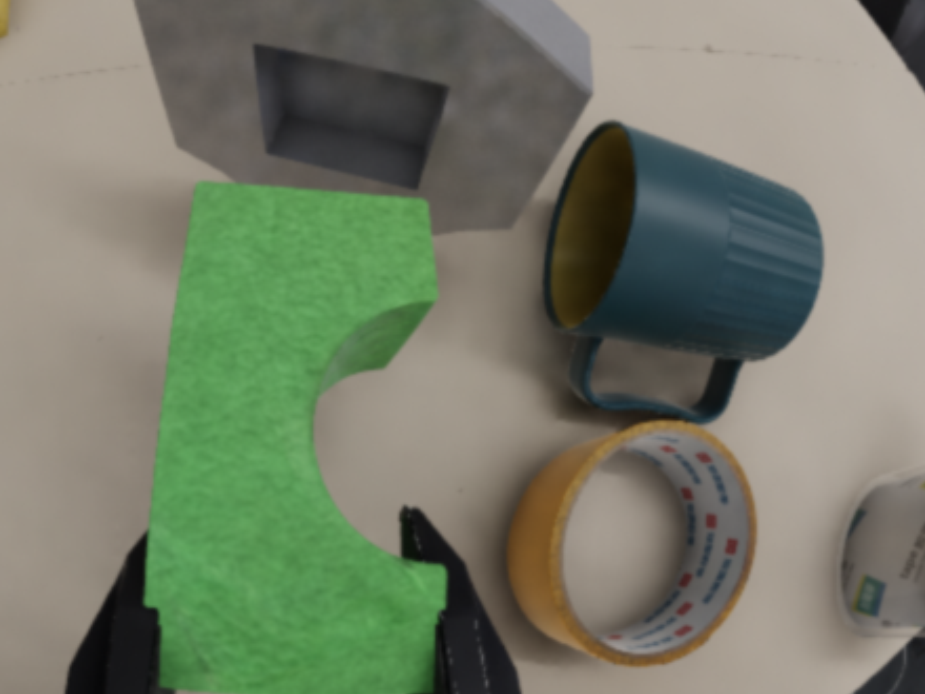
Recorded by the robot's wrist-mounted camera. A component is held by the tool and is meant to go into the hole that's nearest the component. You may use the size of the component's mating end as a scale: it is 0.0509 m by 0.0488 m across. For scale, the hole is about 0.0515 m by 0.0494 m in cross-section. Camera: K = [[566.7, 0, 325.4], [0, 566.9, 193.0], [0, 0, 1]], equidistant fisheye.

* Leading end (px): (304, 243)
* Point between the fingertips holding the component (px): (287, 508)
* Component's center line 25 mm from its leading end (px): (299, 338)
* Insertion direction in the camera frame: [0.26, -0.82, 0.51]
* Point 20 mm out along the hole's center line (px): (325, 180)
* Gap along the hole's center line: 39.4 mm
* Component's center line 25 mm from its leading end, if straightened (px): (274, 336)
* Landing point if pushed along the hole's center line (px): (343, 124)
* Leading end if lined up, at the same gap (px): (305, 243)
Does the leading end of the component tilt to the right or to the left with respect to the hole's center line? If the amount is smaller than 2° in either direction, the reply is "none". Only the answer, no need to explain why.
Left
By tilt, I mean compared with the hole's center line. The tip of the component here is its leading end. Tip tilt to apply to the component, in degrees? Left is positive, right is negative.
-13°
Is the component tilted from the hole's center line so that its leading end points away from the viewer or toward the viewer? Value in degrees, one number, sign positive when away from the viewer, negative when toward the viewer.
5
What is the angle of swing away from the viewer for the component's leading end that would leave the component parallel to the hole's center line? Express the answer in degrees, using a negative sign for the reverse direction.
-5
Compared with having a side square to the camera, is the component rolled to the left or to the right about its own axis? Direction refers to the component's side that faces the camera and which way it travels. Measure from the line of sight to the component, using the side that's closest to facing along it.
Right
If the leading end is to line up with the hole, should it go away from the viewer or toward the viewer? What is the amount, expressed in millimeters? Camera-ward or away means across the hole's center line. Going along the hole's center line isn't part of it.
0.3 mm toward
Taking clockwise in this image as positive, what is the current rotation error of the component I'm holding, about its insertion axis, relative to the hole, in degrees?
+4°
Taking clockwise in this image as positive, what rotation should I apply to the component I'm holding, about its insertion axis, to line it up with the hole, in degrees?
-4°
